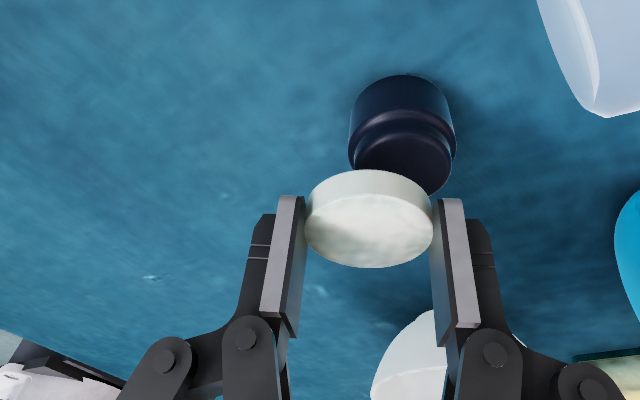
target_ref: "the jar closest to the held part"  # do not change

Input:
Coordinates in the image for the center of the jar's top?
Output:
[402, 172]
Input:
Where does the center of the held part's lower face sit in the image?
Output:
[367, 210]
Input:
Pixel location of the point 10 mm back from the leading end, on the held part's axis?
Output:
[367, 236]
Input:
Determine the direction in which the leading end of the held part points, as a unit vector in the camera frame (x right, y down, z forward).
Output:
[0.08, -0.78, 0.62]
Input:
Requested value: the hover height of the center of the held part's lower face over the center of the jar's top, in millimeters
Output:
20
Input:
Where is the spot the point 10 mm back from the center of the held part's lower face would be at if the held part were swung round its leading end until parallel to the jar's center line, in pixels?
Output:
[367, 234]
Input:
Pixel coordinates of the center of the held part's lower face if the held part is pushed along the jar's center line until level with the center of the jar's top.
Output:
[368, 168]
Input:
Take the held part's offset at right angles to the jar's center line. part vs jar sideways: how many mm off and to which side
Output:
12 mm, left
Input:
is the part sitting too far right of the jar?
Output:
no
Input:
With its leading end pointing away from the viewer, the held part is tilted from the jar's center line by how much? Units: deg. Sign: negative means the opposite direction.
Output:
-4
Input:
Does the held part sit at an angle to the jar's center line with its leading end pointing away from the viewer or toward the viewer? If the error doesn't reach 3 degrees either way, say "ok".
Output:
toward
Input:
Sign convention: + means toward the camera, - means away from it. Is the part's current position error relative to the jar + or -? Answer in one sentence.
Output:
The error is +.
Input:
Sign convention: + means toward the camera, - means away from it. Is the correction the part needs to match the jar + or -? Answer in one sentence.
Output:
The correction is -.
